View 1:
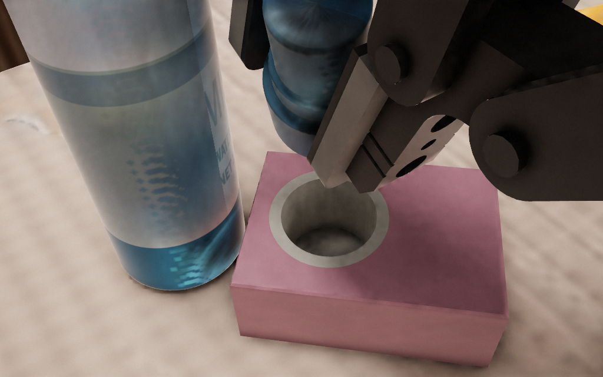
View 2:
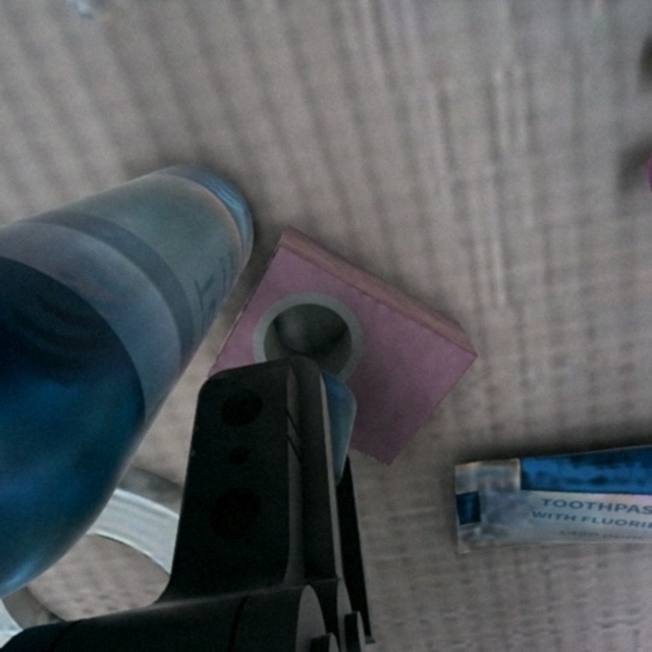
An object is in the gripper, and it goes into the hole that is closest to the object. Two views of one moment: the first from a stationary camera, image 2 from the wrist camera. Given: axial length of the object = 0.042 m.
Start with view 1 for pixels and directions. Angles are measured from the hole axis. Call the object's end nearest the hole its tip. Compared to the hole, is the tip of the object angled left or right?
Right.
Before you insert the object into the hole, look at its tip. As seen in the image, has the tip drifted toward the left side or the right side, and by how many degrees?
The right side, 2 degrees
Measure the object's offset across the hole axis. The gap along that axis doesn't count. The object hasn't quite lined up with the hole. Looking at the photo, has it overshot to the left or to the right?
It has overshot to the left.
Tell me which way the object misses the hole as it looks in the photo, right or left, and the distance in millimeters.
Left, 1 millimeter
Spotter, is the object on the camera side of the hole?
No
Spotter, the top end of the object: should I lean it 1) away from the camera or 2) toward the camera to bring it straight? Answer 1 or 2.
1
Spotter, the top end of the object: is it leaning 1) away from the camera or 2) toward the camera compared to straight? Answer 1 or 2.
2
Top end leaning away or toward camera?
toward
